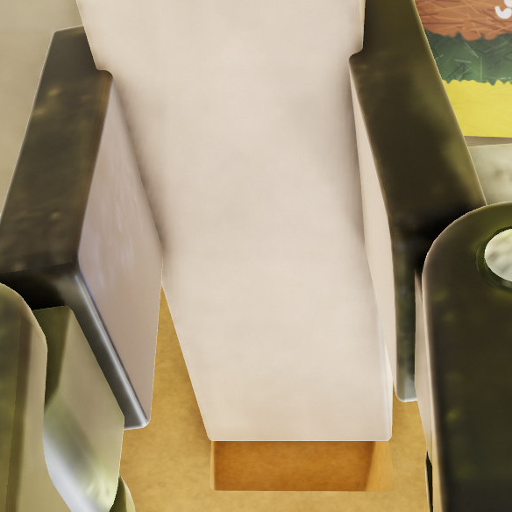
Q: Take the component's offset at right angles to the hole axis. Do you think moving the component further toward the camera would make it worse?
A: No

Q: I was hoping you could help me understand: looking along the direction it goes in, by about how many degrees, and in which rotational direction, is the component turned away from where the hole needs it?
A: 8° clockwise

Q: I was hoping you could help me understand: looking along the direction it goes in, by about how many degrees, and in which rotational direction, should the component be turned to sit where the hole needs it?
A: 8° counterclockwise

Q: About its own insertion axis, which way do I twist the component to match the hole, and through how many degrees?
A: Counterclockwise, through 8 degrees.

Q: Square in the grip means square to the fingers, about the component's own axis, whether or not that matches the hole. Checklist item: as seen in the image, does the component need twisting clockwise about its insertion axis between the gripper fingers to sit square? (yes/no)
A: No

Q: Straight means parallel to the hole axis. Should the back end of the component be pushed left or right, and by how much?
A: Right, 11°

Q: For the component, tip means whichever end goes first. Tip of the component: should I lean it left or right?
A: Left.
